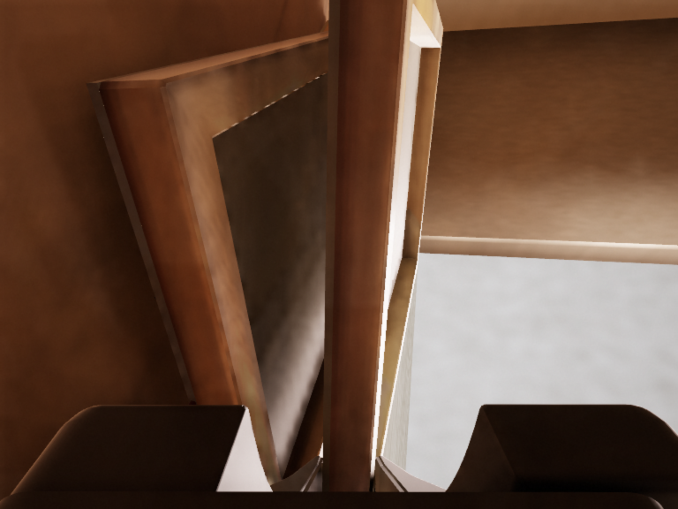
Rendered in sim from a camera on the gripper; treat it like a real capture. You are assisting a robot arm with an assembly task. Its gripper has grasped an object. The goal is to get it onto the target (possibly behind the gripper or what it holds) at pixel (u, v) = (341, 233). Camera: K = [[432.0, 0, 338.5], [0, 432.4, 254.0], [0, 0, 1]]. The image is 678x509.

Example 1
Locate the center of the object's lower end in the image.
(386, 218)
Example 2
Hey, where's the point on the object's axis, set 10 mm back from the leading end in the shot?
(407, 220)
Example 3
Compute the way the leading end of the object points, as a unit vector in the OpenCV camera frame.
[-0.97, -0.12, 0.21]
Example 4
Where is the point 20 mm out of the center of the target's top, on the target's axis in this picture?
(384, 234)
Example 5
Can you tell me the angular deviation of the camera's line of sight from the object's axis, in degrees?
83.8 degrees
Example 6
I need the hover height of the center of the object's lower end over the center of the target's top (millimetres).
19 mm
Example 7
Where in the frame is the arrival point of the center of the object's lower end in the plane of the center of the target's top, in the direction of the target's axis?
(346, 217)
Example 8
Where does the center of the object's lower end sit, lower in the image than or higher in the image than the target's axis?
Higher
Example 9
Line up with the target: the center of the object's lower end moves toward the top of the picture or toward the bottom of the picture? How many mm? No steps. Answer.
Down, 8 mm
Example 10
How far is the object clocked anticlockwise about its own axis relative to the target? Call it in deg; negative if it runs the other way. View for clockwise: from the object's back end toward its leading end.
-6.2
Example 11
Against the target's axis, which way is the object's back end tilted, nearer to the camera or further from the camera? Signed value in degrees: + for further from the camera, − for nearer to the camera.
-0.1
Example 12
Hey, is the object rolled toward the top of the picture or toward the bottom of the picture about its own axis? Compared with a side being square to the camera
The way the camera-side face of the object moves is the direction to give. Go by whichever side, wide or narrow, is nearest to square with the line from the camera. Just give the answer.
Down
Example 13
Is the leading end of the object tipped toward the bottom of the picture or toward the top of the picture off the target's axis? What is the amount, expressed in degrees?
Up, 4.1 degrees
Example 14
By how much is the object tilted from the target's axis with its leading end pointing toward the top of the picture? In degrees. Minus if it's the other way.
4.1
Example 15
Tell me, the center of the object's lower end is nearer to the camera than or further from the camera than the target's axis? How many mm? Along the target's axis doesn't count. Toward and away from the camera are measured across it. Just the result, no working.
Further, 11 mm
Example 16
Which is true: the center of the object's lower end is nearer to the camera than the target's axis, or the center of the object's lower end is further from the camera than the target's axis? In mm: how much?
Further, 11 mm
